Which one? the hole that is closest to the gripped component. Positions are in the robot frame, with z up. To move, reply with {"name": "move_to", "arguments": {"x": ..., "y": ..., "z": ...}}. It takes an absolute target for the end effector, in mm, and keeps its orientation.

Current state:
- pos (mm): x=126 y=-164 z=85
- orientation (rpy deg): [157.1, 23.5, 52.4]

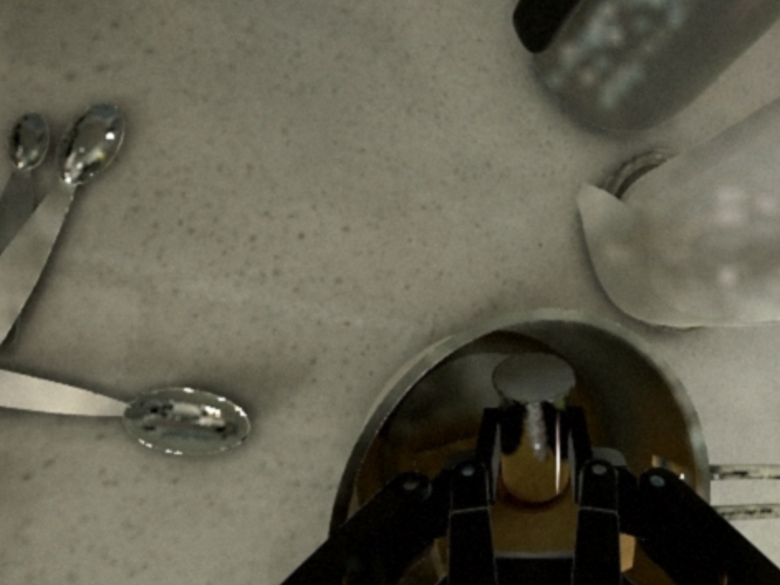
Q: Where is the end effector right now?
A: x=126 y=-164 z=85
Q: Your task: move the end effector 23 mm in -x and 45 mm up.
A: {"name": "move_to", "arguments": {"x": 103, "y": -164, "z": 130}}
